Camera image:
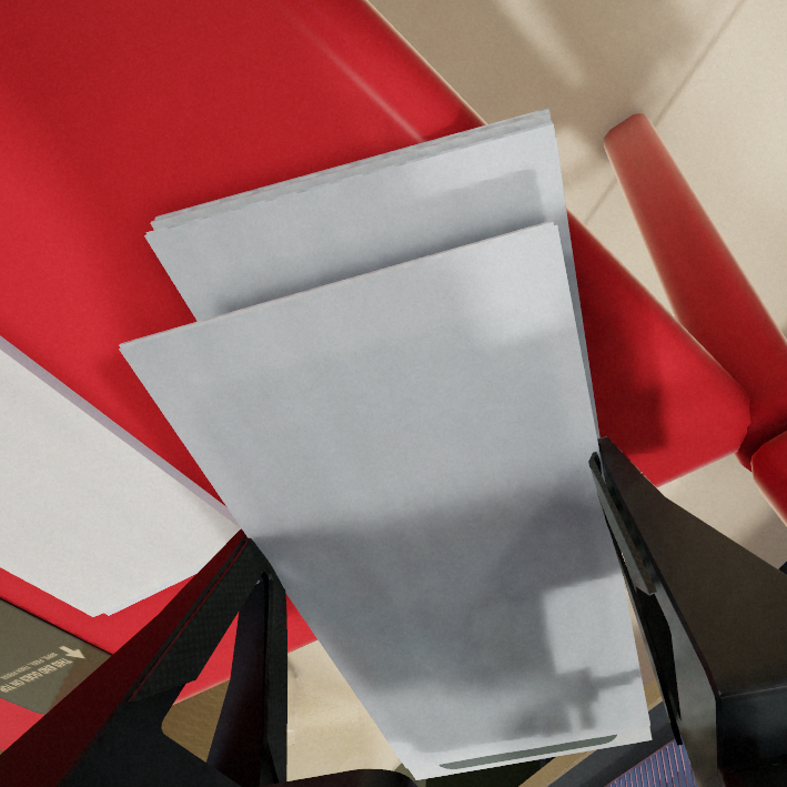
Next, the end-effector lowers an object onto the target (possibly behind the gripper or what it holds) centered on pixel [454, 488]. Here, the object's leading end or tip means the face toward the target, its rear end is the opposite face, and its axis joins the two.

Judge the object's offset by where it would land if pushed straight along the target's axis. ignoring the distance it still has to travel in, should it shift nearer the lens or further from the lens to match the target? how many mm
nearer the lens, 11.3 mm

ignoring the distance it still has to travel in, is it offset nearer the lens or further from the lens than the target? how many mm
further from the lens, 11.3 mm

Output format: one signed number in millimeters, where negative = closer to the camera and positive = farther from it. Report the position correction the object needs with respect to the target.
-11.3

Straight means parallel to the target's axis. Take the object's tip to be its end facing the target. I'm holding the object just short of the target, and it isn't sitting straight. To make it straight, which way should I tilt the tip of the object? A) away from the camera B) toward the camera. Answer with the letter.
B

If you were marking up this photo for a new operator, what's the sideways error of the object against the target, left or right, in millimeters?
Right, 1.4 mm

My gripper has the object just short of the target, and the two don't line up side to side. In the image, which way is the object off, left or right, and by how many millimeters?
Right, 1.4 mm
